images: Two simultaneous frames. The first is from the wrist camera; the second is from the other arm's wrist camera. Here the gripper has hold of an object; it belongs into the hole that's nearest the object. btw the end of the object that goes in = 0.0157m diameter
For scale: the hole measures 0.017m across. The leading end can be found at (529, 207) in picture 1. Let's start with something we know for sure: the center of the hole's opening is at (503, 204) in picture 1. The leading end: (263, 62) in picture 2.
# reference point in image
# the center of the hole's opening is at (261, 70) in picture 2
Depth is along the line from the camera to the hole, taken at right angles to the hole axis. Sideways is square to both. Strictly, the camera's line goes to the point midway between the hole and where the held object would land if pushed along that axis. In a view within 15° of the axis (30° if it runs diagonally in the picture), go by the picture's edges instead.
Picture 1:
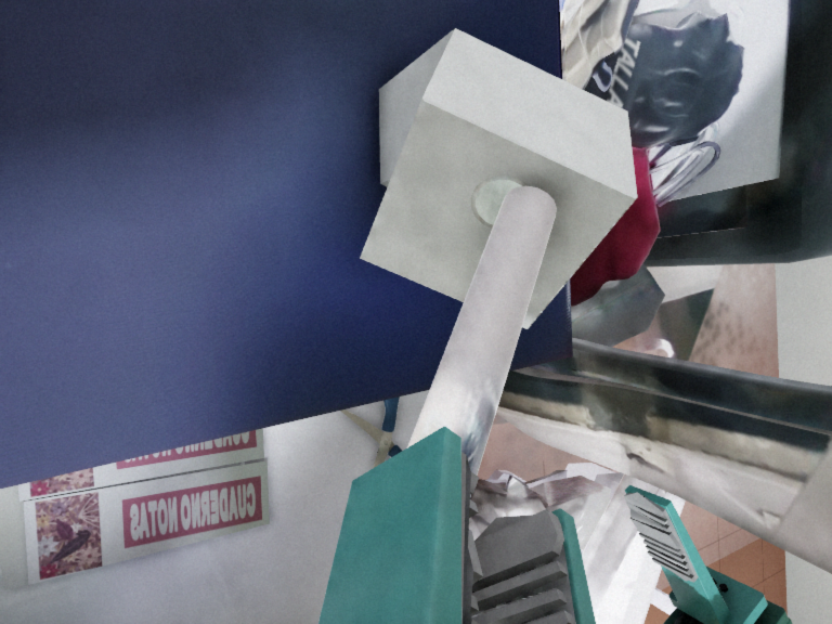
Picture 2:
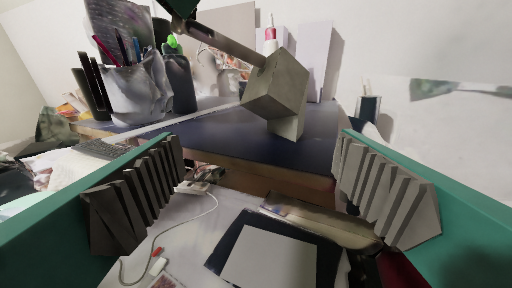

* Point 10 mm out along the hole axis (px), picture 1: (499, 223)
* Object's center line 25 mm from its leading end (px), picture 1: (508, 269)
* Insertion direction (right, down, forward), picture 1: [0.21, -0.70, 0.68]
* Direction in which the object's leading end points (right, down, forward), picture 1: [0.34, -0.77, 0.54]
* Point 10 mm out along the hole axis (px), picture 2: (255, 65)
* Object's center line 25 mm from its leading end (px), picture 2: (246, 54)
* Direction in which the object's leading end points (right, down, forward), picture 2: [0.86, 0.16, 0.48]
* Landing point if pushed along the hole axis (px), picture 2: (265, 64)
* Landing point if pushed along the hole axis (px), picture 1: (530, 199)
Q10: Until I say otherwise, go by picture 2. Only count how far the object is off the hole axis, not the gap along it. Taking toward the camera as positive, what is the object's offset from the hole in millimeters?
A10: 2 mm
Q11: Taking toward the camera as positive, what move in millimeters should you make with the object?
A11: -2 mm
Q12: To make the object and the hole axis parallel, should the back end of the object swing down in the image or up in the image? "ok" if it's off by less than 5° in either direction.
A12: Up
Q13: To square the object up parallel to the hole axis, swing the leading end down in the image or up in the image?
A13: Down
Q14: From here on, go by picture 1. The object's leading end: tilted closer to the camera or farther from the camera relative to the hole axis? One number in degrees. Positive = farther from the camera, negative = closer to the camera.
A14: -9
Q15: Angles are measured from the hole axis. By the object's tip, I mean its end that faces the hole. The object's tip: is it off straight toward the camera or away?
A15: Toward, by 9°.
